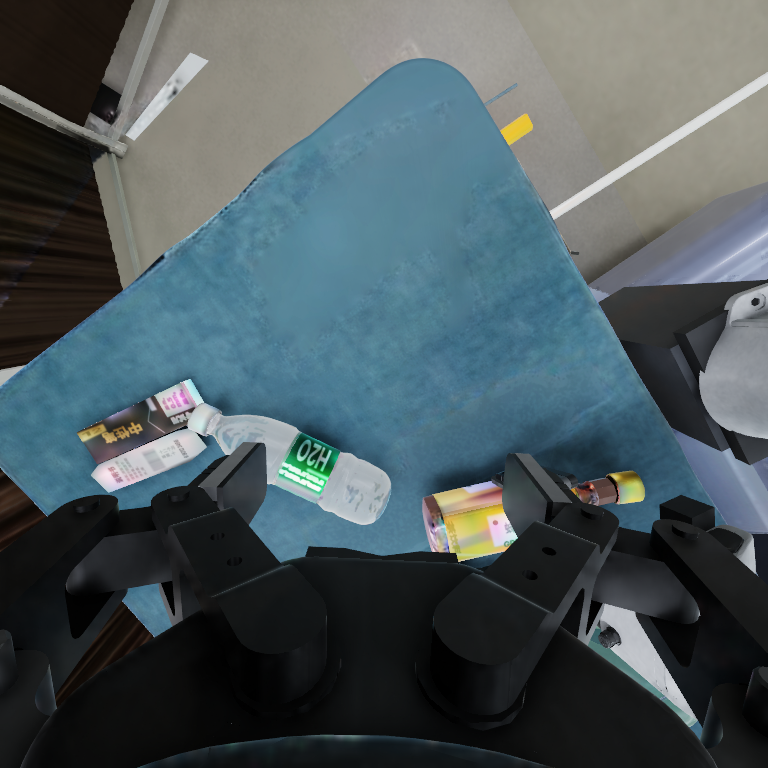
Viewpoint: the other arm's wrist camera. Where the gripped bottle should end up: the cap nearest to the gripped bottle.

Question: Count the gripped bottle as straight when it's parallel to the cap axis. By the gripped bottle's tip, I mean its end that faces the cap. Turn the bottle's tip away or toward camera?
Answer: toward
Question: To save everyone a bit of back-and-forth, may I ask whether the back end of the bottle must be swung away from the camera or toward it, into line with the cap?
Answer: Away
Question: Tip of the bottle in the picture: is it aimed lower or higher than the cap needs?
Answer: higher
